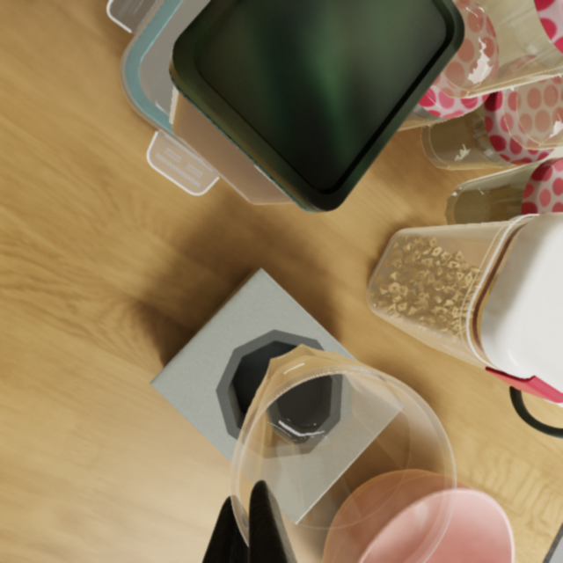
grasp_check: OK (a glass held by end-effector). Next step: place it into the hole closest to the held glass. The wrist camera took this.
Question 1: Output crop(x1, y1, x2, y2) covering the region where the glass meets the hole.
crop(220, 310, 470, 560)
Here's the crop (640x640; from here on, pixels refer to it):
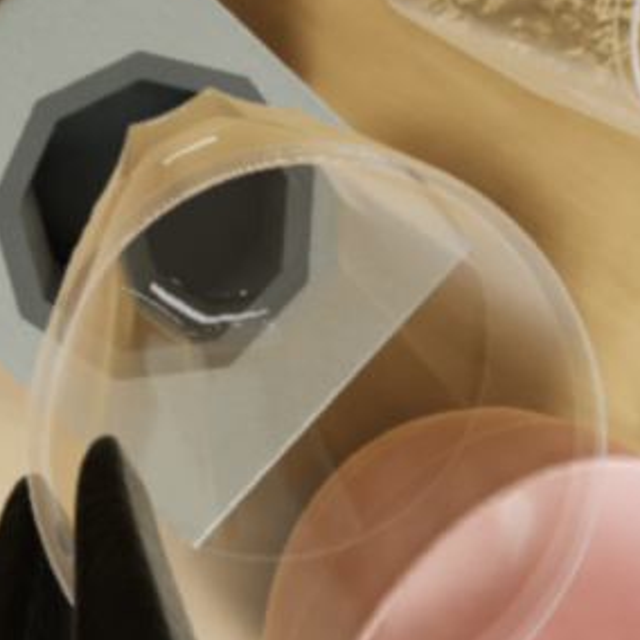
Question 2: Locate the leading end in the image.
(221, 213)
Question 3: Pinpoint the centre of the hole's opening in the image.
(156, 216)
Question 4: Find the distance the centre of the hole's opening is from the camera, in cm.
28.9 cm
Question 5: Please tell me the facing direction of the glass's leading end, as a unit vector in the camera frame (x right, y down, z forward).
[-0.04, 0.04, 1.00]
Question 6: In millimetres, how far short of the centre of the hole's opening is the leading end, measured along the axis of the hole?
Hard to tell from nearly end-on: roughly 0 to 11 mm. A side view would help.
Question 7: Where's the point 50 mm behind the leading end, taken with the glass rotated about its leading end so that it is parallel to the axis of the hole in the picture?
(244, 266)
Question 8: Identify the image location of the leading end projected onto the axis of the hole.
(156, 217)
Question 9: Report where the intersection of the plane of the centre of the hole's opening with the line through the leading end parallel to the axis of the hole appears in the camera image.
(220, 211)
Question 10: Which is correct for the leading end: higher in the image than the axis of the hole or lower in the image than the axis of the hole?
higher
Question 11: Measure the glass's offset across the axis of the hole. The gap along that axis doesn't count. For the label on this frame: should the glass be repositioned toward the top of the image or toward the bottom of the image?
Bottom
